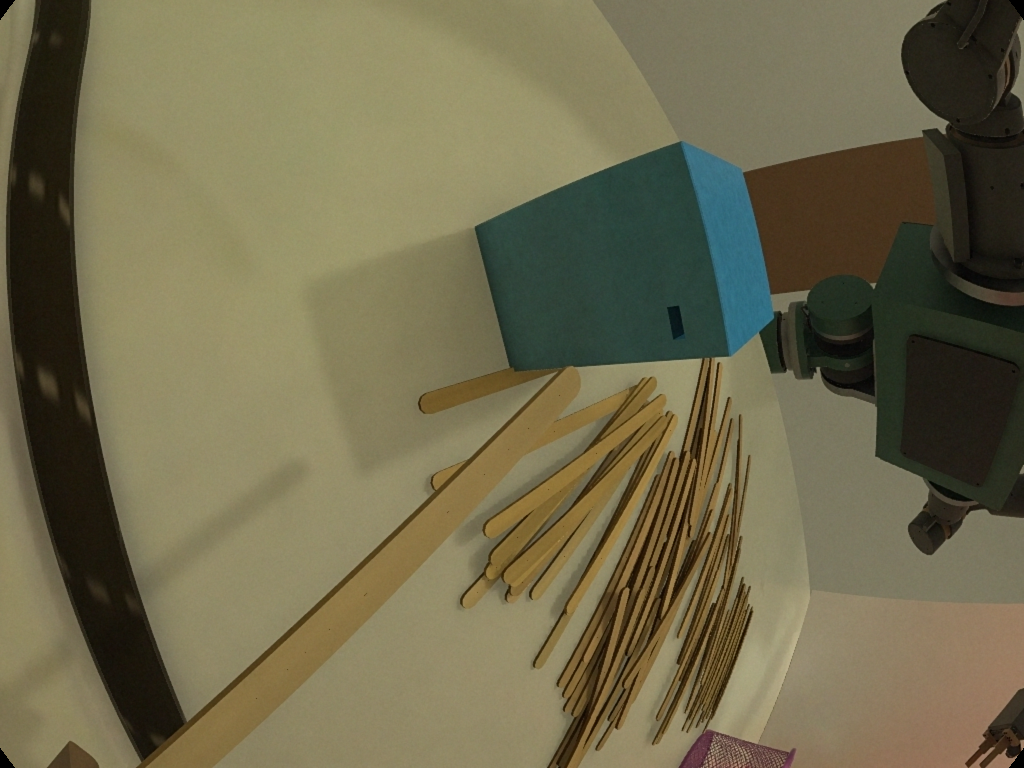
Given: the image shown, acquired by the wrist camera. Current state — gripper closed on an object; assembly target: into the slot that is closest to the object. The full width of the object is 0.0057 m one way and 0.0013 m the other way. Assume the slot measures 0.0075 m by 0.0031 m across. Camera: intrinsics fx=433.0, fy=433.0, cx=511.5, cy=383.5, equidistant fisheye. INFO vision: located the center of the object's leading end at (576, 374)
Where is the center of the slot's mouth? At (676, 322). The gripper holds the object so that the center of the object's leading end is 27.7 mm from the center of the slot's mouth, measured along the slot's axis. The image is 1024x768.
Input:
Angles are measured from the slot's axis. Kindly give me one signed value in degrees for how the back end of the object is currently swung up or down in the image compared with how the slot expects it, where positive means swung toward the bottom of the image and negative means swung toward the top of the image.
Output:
+14°
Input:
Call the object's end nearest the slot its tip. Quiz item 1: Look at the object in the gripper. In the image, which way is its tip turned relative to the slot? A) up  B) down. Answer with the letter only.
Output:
A
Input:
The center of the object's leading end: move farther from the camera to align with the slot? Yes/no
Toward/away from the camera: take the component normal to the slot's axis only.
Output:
no
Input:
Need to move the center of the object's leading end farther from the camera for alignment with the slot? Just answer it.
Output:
no
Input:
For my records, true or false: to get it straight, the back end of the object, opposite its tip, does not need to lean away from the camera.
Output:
False
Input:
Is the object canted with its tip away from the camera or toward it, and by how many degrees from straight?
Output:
Tip away from the camera, 2°
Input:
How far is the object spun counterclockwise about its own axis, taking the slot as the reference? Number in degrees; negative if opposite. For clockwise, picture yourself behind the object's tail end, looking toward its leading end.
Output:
-1
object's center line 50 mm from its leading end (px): (376, 578)
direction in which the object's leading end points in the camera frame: [0.56, -0.50, 0.66]
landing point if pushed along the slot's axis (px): (646, 341)
